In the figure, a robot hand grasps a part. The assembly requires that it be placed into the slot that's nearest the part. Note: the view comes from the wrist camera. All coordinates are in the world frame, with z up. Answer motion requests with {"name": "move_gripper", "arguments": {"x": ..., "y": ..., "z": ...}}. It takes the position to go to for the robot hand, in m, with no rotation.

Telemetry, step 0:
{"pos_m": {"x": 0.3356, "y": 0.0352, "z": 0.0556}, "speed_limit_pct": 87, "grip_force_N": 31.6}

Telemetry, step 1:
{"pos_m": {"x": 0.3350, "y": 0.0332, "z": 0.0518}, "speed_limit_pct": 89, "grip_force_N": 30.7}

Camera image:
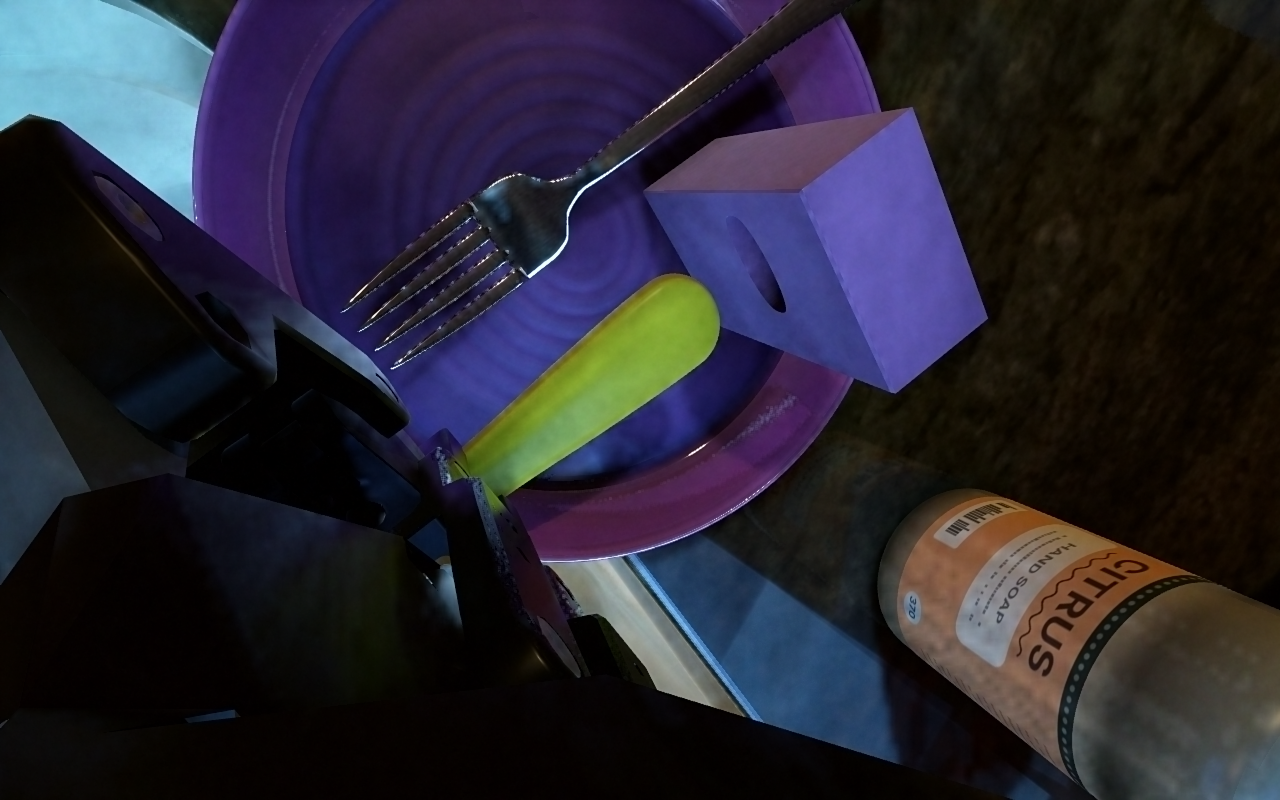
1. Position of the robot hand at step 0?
{"x": 0.3356, "y": 0.0352, "z": 0.0556}
